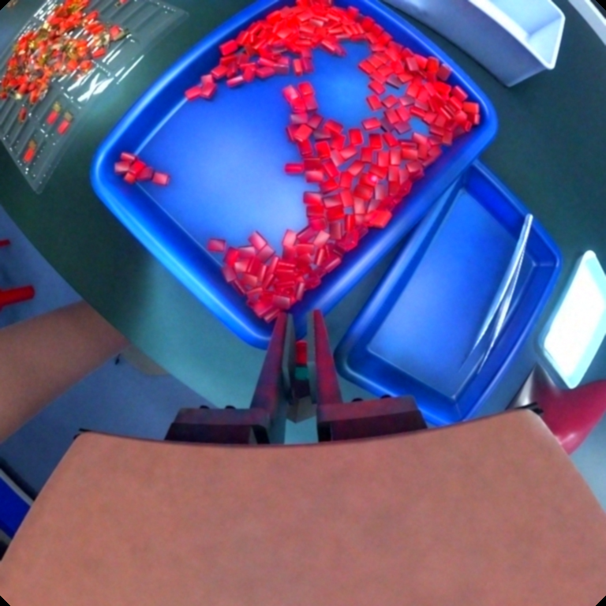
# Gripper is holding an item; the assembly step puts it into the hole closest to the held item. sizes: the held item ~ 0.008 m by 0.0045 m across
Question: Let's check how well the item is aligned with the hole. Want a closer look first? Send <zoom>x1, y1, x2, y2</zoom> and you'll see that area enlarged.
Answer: <zoom>250, 300, 350, 400</zoom>
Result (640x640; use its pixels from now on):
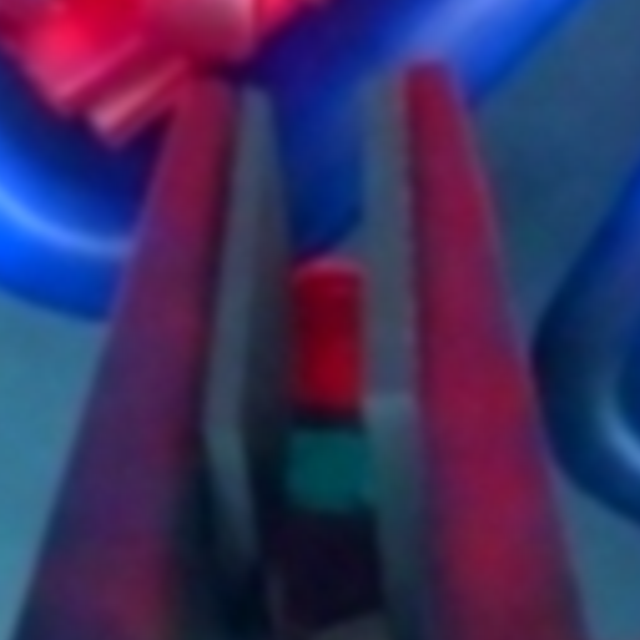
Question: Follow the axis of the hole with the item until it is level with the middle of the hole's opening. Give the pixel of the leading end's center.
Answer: (321, 468)
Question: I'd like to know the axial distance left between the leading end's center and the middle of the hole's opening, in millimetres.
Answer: 8.5 mm
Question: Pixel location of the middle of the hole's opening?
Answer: (316, 469)
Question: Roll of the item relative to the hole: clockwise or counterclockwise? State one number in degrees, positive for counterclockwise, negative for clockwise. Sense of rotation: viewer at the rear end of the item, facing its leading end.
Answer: -2
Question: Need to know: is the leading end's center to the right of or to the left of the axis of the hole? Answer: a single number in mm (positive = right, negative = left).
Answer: 0.4
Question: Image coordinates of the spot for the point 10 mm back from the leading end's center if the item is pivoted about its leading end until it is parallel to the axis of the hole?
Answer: (345, 298)
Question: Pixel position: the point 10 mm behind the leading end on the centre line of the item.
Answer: (344, 287)
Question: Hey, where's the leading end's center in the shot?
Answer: (332, 393)
